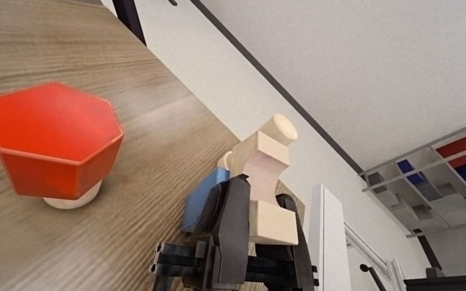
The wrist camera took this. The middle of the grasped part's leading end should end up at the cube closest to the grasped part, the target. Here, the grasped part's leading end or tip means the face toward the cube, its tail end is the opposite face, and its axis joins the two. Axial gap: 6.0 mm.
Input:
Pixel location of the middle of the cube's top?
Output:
(234, 189)
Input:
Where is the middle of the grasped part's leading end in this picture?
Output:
(245, 191)
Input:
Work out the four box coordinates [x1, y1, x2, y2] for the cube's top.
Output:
[215, 165, 252, 215]
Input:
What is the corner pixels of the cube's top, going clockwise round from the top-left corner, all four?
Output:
(217, 165), (249, 177), (252, 215), (215, 205)
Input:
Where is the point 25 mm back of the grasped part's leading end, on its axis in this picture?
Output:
(272, 182)
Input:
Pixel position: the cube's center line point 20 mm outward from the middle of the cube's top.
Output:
(252, 177)
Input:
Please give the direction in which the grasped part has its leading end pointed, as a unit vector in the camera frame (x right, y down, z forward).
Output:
[-0.60, 0.41, 0.69]
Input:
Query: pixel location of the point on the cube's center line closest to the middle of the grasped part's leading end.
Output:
(239, 186)
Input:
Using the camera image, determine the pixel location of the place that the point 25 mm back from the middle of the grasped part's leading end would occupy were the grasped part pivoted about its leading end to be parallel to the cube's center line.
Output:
(271, 176)
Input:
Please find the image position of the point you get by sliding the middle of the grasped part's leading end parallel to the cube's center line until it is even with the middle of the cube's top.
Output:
(240, 195)
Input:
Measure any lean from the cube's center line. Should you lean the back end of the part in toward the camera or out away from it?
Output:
away
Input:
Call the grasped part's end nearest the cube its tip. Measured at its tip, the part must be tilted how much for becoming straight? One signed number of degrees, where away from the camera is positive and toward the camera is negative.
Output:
-4°
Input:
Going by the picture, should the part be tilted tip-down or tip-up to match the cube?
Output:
tip-down
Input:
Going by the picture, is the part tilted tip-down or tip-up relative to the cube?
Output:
tip-up
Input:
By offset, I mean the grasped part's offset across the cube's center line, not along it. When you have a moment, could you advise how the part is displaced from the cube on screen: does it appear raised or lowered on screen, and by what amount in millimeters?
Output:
Lowered, 5 mm
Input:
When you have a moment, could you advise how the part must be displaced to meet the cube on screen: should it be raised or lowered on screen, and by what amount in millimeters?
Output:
Raised, 5 mm
